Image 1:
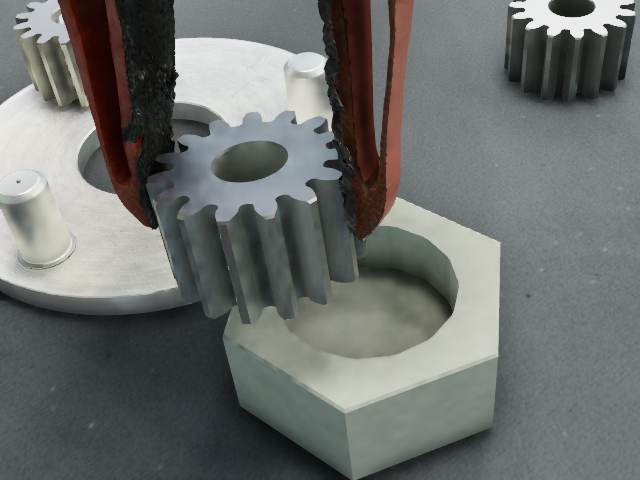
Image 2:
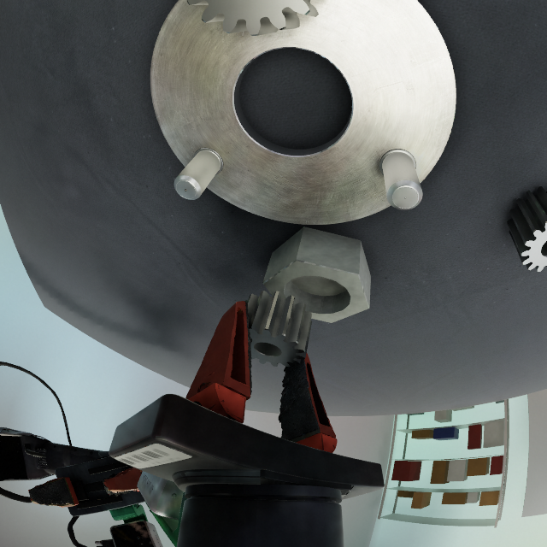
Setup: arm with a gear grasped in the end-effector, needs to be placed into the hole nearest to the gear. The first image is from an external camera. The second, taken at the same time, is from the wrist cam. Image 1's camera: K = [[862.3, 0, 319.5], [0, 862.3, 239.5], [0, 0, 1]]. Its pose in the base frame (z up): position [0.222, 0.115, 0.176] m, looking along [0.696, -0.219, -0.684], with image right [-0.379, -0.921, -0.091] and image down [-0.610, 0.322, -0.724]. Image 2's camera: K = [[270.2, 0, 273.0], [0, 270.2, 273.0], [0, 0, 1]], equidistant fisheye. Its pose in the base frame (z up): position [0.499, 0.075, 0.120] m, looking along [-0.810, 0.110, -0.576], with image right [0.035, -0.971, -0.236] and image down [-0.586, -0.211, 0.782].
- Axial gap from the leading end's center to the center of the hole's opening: 18.3 mm
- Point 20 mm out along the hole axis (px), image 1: [361, 224]
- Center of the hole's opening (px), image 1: [366, 286]
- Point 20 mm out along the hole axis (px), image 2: [311, 324]
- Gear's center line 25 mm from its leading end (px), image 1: [249, 162]
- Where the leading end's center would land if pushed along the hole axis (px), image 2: [284, 288]
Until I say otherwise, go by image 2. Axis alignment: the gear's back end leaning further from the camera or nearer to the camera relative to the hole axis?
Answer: Nearer
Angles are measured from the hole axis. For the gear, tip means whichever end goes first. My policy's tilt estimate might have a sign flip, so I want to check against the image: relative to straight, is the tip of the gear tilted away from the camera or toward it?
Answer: The tip is tilted away from the camera.
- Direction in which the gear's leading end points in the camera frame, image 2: [0.23, -0.70, 0.67]
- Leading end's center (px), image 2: [277, 313]
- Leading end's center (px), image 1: [270, 259]
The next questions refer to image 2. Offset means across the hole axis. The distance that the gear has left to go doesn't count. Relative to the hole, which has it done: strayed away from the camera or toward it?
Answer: toward
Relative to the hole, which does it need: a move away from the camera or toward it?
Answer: away
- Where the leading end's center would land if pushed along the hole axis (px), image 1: [280, 315]
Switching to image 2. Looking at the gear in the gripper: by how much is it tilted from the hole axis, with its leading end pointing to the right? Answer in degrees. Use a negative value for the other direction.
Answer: 0
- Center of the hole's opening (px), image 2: [316, 296]
